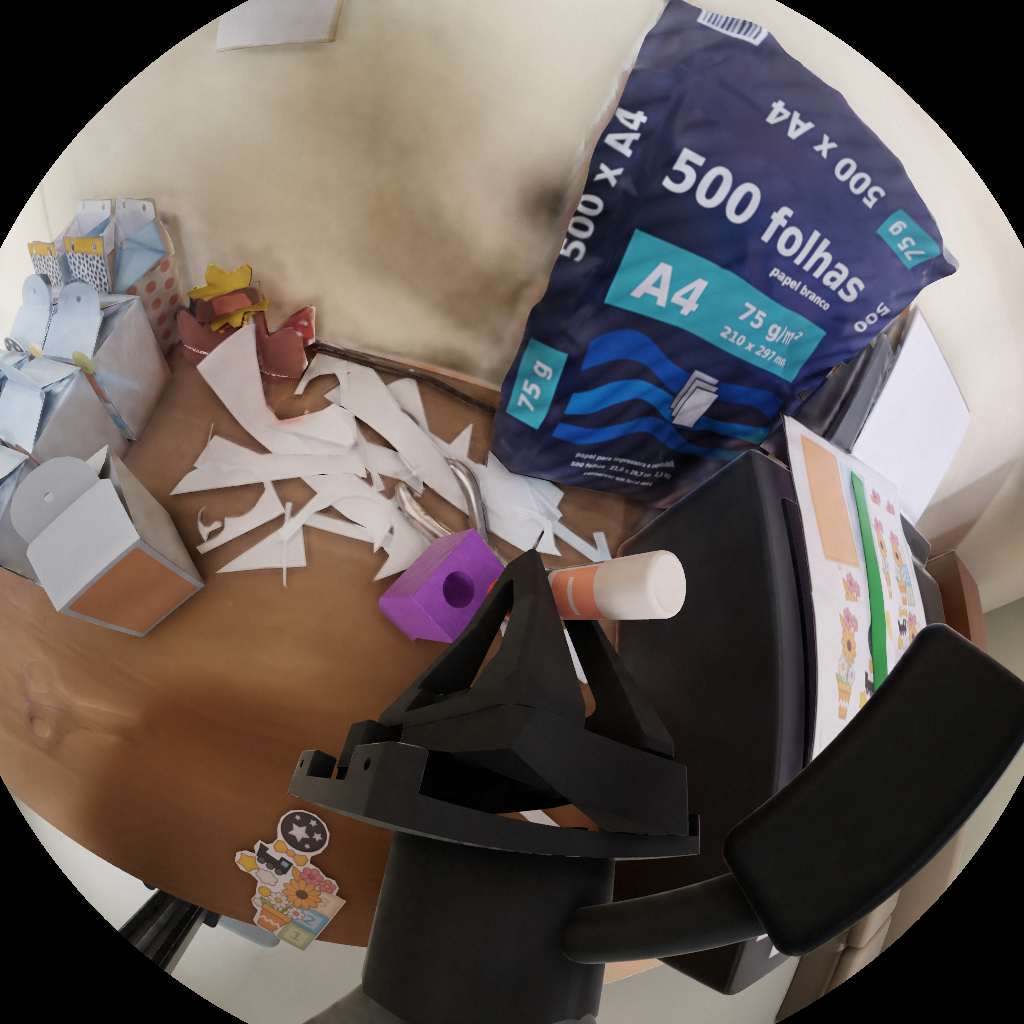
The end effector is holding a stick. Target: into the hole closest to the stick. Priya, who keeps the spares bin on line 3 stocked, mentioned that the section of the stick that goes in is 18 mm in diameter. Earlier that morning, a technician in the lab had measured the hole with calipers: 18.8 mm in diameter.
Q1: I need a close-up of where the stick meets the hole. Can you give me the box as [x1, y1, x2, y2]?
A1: [380, 470, 700, 790]
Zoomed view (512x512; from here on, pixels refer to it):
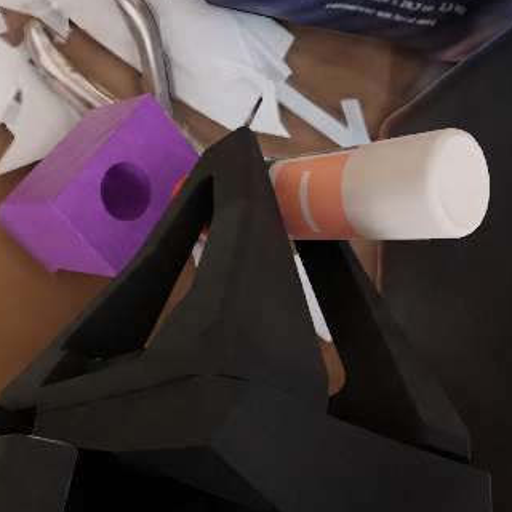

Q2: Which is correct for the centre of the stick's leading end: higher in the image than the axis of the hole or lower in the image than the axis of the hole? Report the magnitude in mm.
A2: lower, 4.7 mm

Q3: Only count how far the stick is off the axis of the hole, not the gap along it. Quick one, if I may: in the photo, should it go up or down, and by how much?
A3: Up, 4.7 mm

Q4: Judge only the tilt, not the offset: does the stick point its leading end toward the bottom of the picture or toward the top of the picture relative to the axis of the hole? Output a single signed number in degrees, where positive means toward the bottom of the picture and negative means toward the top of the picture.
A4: 0

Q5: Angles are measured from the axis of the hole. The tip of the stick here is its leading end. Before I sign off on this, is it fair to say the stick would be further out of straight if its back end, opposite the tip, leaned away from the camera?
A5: No

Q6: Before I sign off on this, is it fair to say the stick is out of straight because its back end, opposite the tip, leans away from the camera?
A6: No

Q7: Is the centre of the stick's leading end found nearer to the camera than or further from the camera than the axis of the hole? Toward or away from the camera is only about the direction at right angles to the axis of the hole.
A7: nearer

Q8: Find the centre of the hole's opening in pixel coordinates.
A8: x=126, y=191

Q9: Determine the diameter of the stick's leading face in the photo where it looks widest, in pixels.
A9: 64 px

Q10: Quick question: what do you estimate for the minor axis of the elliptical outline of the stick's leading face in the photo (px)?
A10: 54 px

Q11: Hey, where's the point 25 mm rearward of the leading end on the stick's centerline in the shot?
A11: x=254, y=200

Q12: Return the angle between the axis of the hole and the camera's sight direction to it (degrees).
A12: 33°

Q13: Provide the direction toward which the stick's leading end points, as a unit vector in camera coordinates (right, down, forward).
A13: [-0.55, 0.21, 0.81]

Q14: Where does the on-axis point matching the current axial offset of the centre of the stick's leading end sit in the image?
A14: x=202, y=185

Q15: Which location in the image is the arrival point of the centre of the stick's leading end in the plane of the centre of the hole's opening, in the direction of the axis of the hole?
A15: x=120, y=206

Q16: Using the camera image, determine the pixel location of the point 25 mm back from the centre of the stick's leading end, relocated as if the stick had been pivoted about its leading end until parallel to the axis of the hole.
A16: x=264, y=200

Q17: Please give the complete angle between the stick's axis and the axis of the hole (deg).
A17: 7°

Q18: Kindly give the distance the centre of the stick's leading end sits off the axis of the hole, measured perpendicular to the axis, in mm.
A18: 5.3 mm
